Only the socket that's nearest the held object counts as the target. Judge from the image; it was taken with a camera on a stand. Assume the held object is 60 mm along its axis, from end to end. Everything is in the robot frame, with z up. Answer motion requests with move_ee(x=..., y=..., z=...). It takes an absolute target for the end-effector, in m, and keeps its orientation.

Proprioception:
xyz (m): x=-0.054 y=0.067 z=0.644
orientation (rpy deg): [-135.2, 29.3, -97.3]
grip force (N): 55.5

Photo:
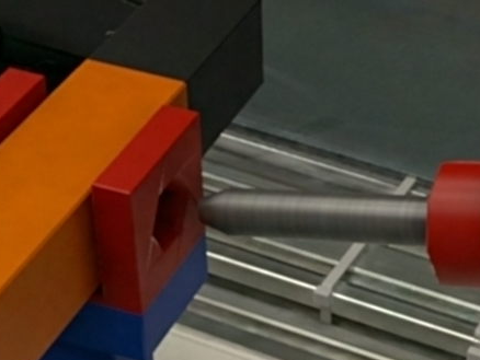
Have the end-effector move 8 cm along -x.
move_ee(x=-0.134, y=0.067, z=0.644)
